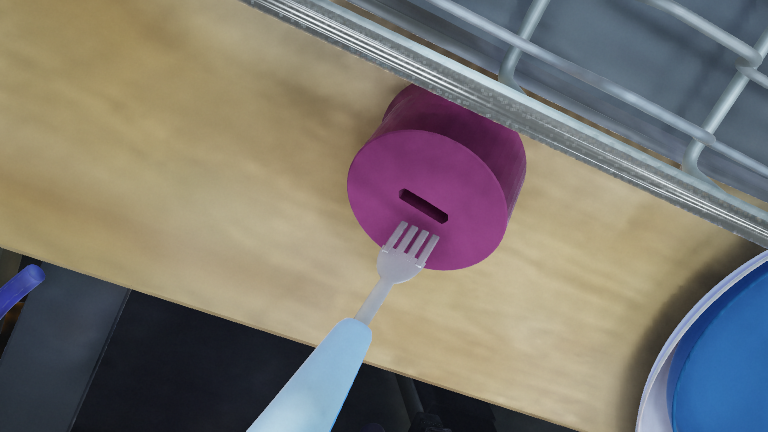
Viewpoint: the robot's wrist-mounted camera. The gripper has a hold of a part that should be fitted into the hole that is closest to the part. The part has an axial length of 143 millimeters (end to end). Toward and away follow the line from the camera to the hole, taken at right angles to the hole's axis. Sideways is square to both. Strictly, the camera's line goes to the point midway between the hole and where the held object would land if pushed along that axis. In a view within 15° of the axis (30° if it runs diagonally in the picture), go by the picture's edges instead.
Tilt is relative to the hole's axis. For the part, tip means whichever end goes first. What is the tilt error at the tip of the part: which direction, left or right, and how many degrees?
Right, 2°

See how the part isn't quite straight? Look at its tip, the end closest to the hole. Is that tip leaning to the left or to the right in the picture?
Right

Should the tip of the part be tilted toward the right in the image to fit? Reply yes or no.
no

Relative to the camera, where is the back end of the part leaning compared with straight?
Away from the camera

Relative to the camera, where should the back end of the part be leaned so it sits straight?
Toward the camera

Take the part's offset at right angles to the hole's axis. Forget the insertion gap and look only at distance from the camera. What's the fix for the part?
Move it toward the camera.

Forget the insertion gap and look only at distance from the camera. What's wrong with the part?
Too far from the camera.

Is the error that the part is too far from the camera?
Yes
